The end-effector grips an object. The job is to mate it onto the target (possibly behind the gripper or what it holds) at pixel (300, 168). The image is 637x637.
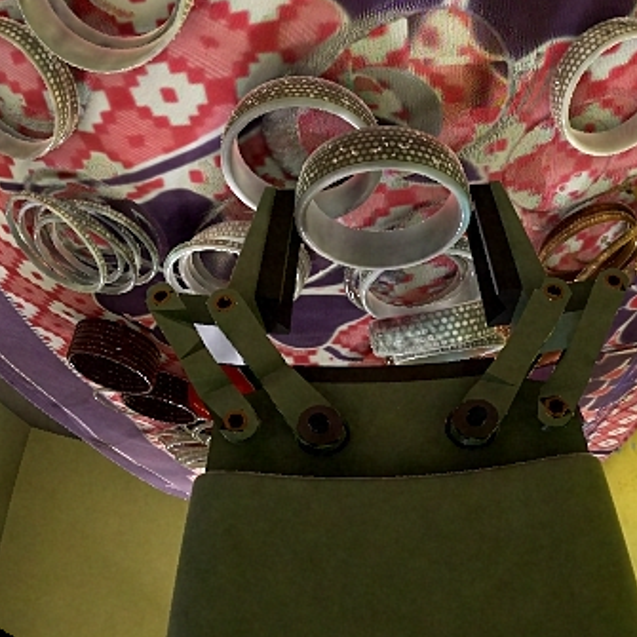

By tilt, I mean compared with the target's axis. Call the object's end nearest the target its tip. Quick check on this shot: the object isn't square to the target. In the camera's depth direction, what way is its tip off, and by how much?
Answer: Toward the camera, 6°
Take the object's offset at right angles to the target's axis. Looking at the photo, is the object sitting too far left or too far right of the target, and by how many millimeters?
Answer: Too far right, 31.2 mm
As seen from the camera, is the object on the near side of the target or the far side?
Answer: far
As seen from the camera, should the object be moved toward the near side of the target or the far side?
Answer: near
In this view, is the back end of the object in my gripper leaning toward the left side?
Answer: Yes
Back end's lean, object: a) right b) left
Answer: b
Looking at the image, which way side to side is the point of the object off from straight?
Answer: Right
